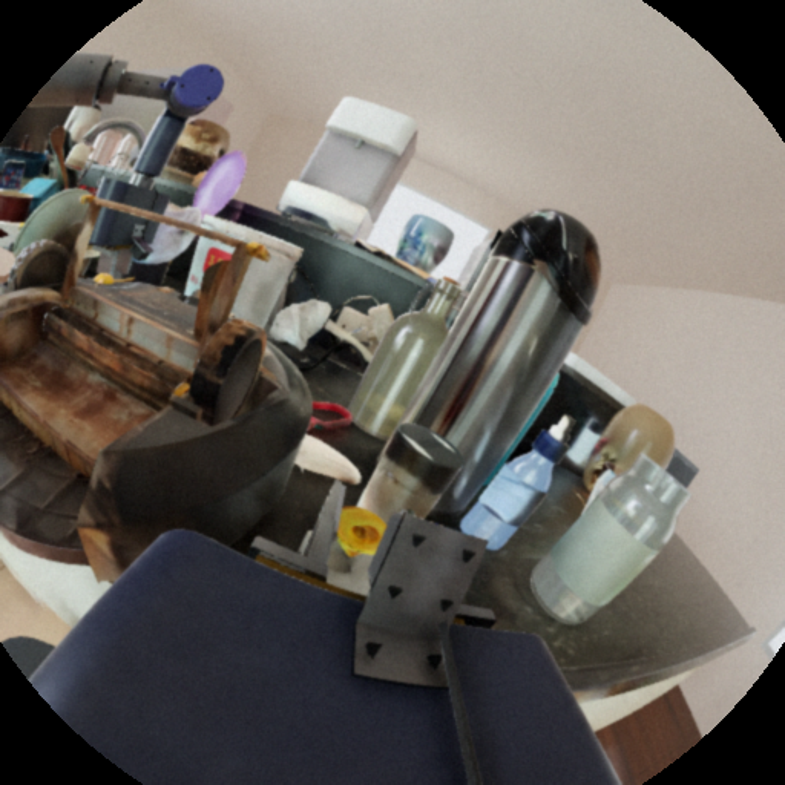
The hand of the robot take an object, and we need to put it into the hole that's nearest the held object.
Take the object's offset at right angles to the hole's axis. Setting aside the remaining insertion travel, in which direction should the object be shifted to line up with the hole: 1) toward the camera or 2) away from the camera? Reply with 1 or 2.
2
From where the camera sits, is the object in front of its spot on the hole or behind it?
in front
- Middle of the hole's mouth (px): [338, 556]
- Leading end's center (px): [351, 546]
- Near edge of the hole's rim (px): [330, 569]
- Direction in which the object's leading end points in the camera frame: [-0.44, 0.85, 0.28]
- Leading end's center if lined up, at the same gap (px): [349, 539]
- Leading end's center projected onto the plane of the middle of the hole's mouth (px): [340, 563]
